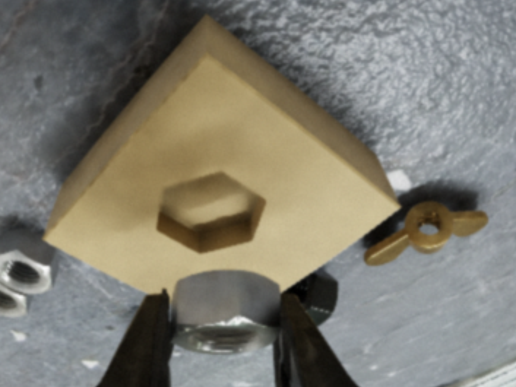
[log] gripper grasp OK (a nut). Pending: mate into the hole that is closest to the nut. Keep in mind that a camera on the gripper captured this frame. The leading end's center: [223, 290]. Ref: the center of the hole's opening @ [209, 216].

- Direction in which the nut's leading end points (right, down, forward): [-0.02, -0.70, 0.72]
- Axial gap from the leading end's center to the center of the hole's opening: 19.6 mm

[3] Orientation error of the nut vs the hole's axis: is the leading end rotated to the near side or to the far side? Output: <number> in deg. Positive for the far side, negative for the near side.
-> -12

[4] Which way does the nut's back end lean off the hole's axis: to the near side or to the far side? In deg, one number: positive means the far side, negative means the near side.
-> 12
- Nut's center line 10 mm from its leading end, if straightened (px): [224, 325]
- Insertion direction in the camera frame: [-0.01, -0.53, 0.85]
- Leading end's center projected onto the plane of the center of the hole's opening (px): [221, 231]

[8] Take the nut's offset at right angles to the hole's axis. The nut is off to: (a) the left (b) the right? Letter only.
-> b

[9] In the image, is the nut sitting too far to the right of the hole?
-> Yes

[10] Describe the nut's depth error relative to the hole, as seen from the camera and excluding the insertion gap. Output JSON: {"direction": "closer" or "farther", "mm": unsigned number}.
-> {"direction": "farther", "mm": 5.7}

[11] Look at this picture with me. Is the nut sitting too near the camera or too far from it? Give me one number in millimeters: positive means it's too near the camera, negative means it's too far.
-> -5.7 mm
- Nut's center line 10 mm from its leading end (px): [225, 329]
